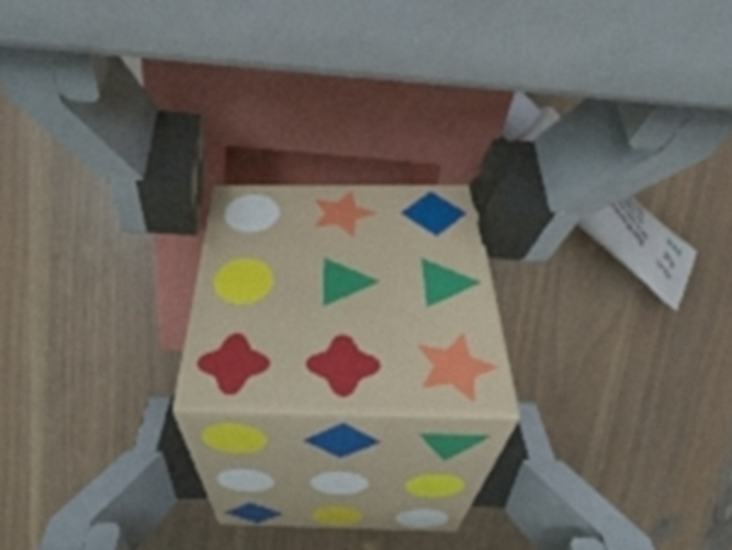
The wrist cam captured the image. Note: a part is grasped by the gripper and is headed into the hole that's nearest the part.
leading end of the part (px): [338, 271]
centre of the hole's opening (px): [317, 249]
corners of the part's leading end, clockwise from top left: [212, 183], [473, 182], [433, 337], [240, 334]
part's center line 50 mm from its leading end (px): [339, 453]
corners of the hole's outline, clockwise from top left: [217, 144], [442, 164], [395, 332], [214, 319]
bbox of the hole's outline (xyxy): [214, 144, 442, 332]
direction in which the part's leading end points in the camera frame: [0.05, -0.80, 0.59]
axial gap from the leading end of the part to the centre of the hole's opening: 20 mm
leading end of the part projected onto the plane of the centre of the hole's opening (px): [334, 228]

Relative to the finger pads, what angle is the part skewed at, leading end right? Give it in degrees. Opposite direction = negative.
0.0

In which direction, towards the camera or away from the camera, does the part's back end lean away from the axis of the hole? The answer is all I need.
away

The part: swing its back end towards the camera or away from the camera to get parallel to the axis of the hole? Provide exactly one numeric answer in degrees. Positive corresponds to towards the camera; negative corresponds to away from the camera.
11.8

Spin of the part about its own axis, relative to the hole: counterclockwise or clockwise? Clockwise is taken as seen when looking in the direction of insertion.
counterclockwise

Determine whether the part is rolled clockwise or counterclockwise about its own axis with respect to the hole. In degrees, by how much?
counterclockwise, 7.5°

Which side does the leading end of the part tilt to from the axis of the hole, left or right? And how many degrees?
right, 4.1°

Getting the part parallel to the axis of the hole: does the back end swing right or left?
right

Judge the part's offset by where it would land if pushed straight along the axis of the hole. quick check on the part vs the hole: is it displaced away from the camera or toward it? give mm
toward the camera, 6 mm

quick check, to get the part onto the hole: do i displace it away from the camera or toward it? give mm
away from the camera, 6 mm
